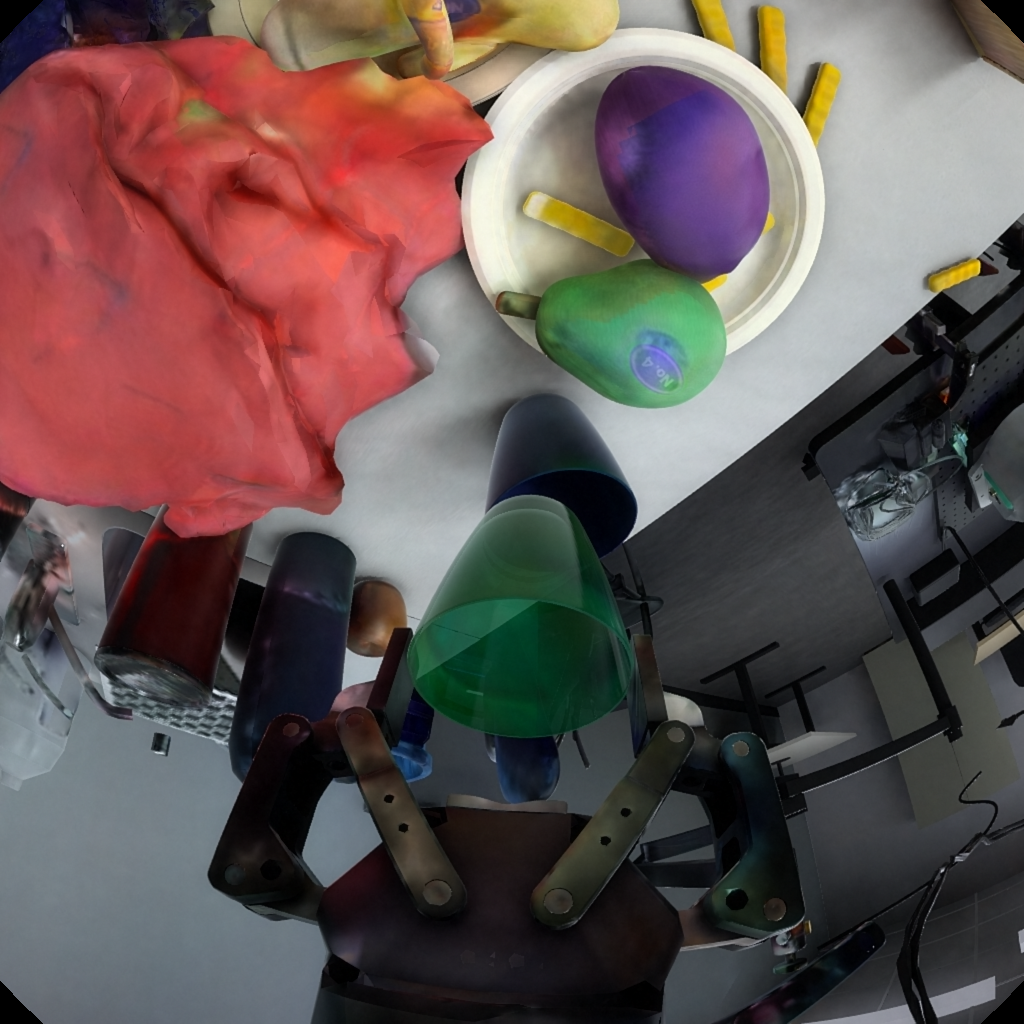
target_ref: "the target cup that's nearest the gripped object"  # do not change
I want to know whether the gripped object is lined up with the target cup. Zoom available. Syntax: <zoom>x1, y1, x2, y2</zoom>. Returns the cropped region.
<zoom>320, 360, 740, 780</zoom>
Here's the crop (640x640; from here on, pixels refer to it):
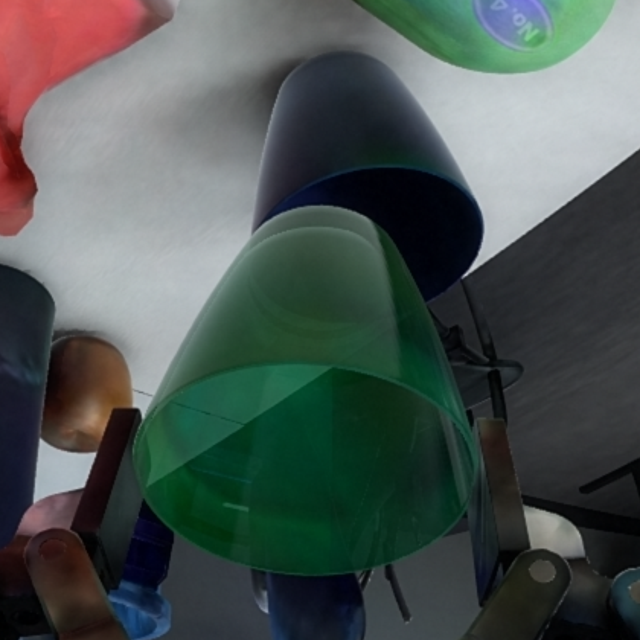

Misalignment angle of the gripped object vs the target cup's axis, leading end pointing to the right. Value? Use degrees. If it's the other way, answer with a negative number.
5

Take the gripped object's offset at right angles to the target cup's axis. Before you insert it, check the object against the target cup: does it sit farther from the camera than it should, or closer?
Closer

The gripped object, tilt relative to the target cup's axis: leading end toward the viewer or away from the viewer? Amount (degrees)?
away, 17°

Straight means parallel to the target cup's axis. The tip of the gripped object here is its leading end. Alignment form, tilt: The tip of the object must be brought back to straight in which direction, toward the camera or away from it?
The tip must be brought back 17° toward the camera.

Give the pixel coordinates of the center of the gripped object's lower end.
[321, 274]

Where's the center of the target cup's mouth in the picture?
[368, 251]

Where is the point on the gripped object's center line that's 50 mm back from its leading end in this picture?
[316, 389]

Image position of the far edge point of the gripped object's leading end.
[330, 336]

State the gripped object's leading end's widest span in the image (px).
163 px

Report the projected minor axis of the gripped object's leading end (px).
133 px

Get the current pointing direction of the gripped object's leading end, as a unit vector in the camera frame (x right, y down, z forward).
[0.06, -0.54, 0.84]

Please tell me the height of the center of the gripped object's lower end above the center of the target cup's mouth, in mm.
12.0 mm

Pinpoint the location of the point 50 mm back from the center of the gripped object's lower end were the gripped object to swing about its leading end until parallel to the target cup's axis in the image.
[339, 418]

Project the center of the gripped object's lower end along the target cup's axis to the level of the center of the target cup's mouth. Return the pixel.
[317, 245]
